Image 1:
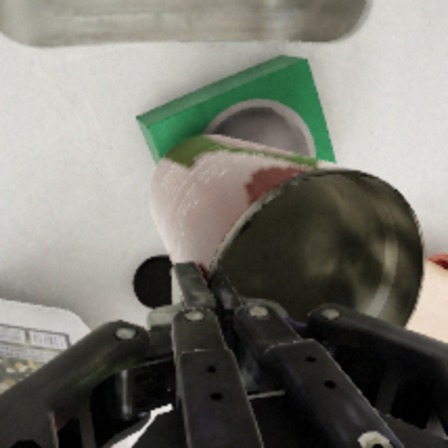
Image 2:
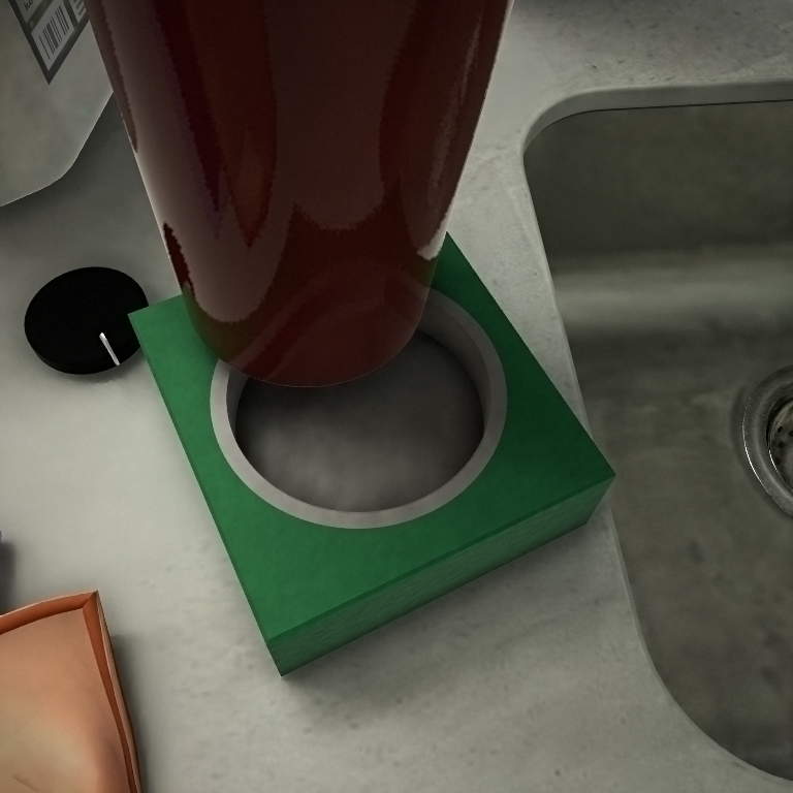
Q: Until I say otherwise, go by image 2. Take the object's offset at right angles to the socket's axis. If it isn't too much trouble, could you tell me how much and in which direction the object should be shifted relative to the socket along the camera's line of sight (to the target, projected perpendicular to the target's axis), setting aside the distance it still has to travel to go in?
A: 32.9 mm toward the camera
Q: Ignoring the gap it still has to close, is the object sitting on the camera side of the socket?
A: No
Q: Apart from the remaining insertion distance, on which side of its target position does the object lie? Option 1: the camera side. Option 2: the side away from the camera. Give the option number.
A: 2
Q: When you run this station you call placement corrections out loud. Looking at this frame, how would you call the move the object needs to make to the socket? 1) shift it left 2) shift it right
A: 2
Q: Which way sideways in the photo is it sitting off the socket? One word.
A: left
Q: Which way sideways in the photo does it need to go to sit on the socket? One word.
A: right
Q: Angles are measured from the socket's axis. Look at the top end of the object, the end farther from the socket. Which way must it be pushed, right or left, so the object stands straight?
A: Left
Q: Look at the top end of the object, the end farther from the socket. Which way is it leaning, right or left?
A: Right
